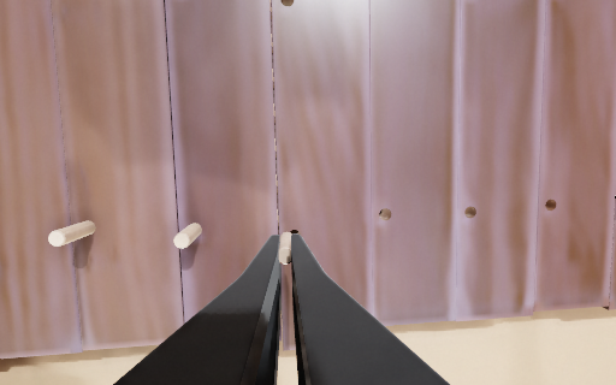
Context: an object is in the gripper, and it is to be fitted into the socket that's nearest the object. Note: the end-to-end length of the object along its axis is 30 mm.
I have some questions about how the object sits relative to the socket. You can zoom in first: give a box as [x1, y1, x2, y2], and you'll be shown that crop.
[210, 190, 340, 320]
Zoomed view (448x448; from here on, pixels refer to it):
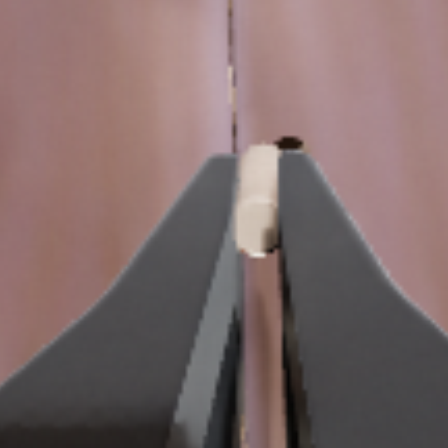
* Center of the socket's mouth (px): (289, 158)
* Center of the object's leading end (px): (263, 166)
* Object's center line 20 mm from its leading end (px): (259, 203)
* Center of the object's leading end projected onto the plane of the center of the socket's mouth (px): (261, 155)
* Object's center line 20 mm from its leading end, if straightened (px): (272, 212)
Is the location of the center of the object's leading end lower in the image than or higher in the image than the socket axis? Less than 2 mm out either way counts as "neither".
neither
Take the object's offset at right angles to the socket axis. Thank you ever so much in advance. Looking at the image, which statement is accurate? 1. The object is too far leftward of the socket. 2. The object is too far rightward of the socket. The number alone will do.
1
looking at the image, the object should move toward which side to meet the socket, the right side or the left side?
the right side
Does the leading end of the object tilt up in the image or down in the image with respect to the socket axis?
Down
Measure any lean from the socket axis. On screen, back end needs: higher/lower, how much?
Lower, 3°
